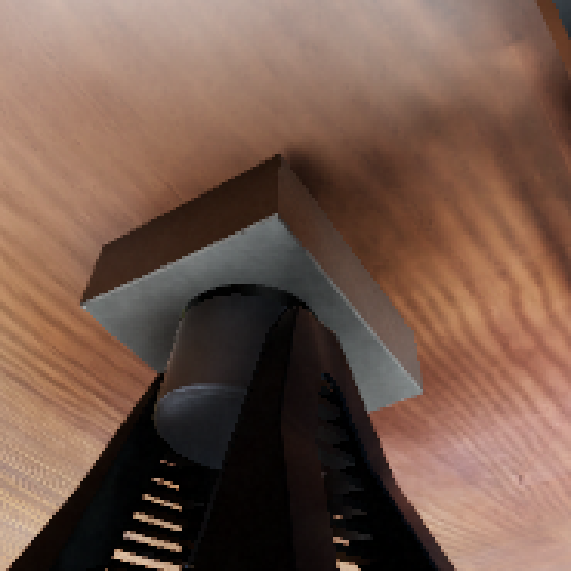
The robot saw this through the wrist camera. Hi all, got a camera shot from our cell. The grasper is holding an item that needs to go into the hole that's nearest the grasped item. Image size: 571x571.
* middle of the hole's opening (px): [249, 332]
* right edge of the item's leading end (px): [314, 353]
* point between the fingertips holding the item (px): [238, 355]
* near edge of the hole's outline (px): [253, 284]
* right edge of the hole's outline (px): [319, 337]
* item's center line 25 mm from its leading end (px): [229, 432]
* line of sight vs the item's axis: 48 degrees
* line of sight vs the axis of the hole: 50 degrees
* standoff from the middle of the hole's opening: 0.0023 m
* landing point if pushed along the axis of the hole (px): [246, 337]
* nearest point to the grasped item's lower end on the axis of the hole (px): [248, 340]
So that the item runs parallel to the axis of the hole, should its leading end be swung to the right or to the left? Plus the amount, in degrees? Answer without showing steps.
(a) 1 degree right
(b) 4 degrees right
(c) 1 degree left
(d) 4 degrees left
d
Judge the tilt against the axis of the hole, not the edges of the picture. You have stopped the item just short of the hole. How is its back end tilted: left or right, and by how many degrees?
Left, 4°
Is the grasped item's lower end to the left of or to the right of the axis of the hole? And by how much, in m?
left, 0.0006 m
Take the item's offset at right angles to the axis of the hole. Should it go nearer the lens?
Yes
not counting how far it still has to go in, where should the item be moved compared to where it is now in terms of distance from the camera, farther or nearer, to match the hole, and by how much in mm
nearer, 2.0 mm
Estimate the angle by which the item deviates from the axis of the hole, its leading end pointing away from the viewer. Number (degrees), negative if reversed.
4
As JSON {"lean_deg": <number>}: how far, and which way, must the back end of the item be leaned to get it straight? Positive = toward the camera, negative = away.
{"lean_deg": -4}
